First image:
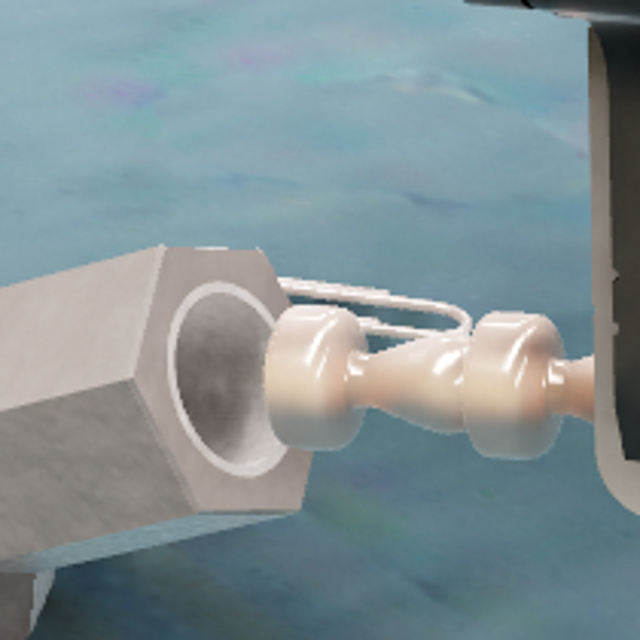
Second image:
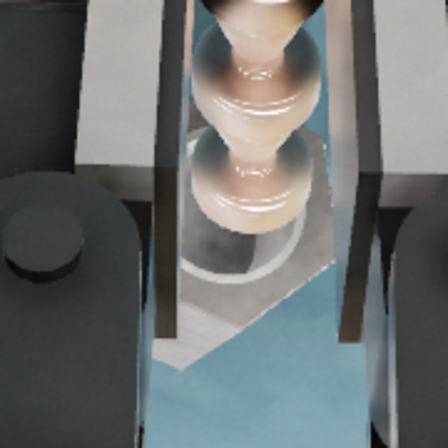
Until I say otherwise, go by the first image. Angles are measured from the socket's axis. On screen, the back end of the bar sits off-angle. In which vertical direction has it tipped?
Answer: Down

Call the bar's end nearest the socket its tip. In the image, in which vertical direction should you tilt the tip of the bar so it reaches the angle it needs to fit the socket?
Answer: Down

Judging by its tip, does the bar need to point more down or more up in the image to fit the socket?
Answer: down

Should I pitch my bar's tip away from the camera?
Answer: Yes.

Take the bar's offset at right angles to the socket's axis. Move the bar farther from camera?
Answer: Yes

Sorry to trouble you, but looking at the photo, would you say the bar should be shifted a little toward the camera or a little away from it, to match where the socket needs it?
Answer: away

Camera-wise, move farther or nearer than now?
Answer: Farther

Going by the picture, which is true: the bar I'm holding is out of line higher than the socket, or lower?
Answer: lower
